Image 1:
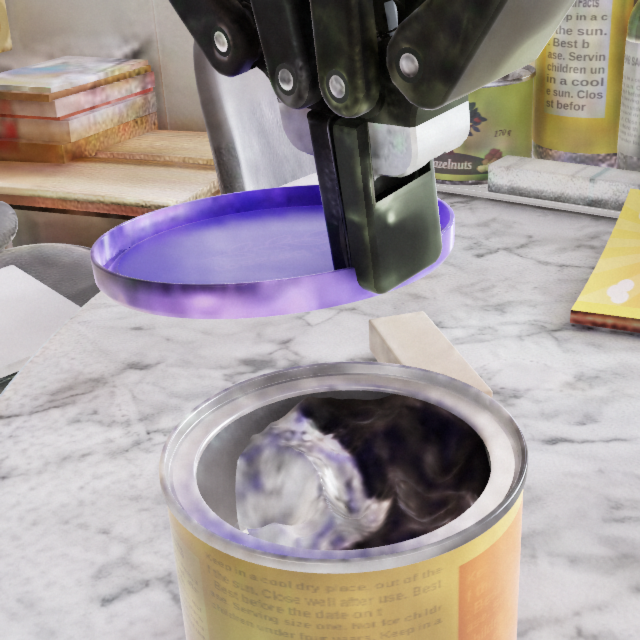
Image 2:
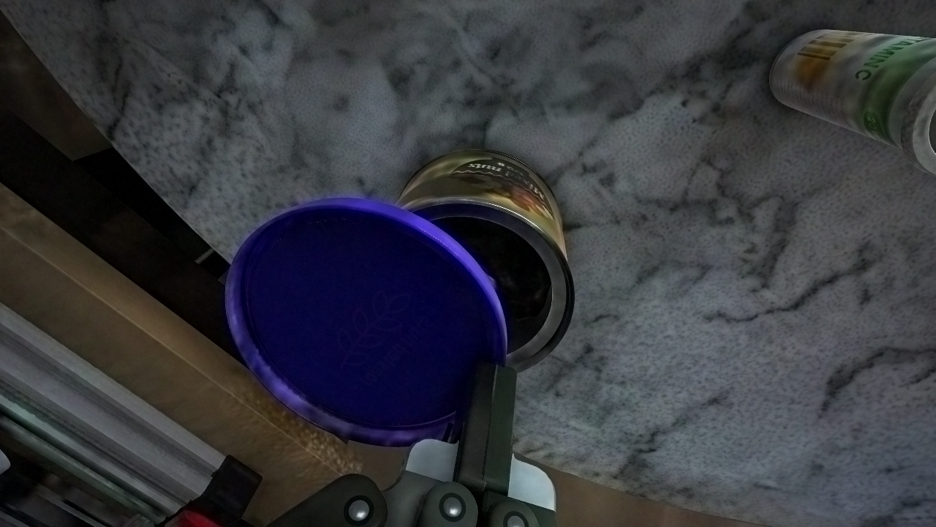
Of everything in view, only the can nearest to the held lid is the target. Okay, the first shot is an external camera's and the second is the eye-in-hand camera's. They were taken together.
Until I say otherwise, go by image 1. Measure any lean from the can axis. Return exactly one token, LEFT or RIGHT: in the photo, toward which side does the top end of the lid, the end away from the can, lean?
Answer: LEFT

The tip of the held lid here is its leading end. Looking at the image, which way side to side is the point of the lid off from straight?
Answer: Right

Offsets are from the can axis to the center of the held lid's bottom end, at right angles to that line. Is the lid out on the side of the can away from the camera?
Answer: Yes

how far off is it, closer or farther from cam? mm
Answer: farther, 25 mm

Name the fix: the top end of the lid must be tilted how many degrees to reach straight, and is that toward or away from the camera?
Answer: 4.6 degrees toward the camera

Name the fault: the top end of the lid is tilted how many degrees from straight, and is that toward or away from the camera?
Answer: 4.6 degrees away from the camera
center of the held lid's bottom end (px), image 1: [276, 259]
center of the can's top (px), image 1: [341, 443]
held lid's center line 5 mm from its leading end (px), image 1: [273, 239]
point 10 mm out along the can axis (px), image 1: [339, 406]
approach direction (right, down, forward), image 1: [0.05, 0.91, 0.41]
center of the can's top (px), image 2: [463, 301]
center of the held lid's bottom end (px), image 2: [371, 327]
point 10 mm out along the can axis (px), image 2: [460, 317]
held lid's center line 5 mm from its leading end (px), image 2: [365, 336]
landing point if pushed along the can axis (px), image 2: [399, 266]
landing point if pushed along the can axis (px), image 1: [286, 395]

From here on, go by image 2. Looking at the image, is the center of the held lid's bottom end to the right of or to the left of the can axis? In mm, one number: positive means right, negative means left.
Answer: -28

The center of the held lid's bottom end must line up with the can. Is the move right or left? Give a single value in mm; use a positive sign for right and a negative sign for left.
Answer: +28
